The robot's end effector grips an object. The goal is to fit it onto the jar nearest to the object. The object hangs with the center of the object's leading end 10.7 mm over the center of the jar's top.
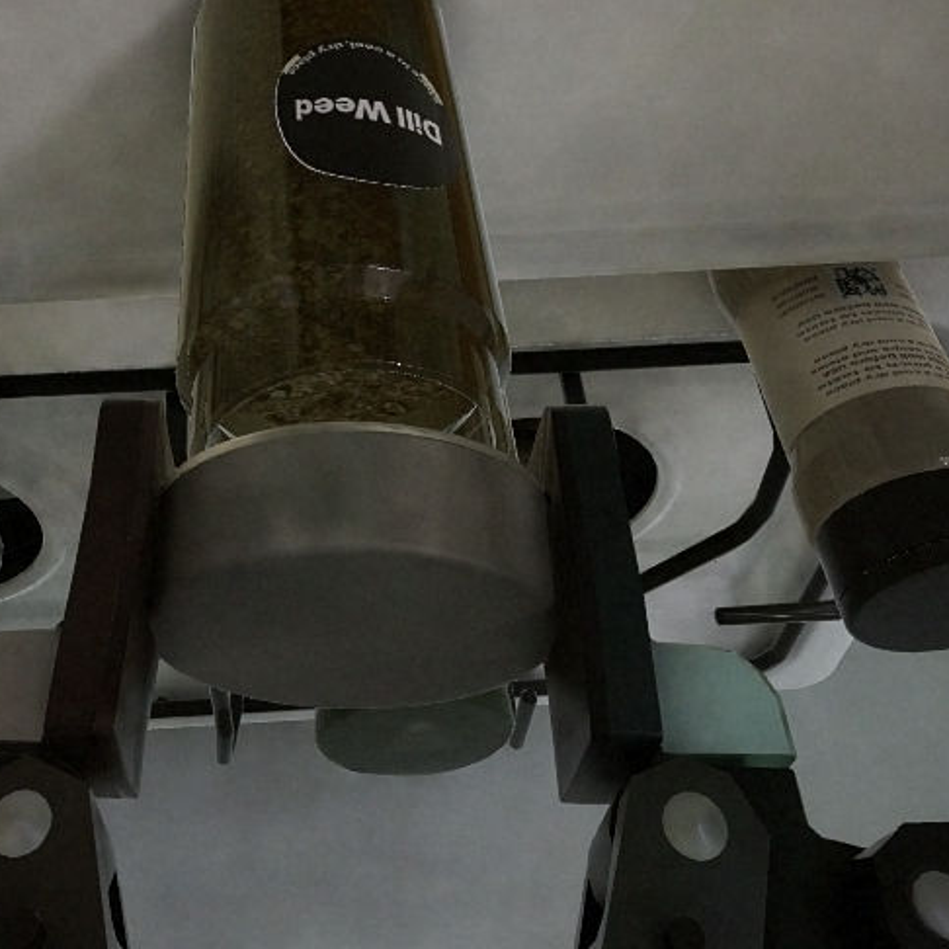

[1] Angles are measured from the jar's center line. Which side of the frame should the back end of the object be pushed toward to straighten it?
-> Right
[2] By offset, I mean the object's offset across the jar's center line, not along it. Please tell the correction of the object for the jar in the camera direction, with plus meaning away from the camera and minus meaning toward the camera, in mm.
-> +4.2 mm
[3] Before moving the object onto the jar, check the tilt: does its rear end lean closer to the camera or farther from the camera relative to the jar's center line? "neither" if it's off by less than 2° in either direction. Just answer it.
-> farther
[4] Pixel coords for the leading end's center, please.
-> (352, 522)
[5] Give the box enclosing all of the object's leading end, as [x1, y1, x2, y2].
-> [151, 418, 554, 602]
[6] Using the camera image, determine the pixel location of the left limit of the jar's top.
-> (189, 474)
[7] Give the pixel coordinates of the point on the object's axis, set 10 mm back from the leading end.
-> (352, 608)
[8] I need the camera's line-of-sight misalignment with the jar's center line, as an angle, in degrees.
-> 57°
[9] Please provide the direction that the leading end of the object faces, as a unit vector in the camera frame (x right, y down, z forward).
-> [0.01, -0.75, 0.66]
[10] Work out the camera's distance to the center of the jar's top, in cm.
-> 14.8 cm
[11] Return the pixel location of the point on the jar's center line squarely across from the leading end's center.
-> (356, 541)
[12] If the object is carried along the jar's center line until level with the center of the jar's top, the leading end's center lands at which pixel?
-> (346, 442)
